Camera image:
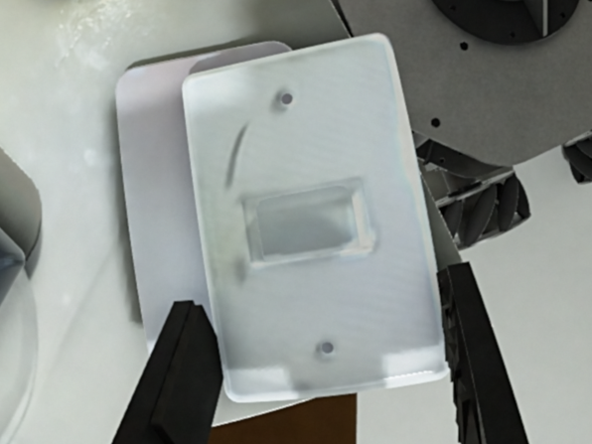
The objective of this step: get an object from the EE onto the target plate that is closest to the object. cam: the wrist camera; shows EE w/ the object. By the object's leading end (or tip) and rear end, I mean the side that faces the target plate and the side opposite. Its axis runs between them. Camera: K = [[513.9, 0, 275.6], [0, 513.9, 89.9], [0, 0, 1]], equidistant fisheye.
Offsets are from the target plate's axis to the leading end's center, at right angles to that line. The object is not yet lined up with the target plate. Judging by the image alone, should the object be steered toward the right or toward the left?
Toward the left
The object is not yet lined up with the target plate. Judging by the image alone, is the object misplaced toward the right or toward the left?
Toward the right
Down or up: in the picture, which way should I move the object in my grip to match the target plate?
up
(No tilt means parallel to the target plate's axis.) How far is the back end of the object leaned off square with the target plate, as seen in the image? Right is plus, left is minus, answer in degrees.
-8°
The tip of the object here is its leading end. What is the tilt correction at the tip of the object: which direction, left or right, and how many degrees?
Left, 8°
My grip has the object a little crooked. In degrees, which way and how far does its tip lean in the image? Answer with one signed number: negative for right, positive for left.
-8°
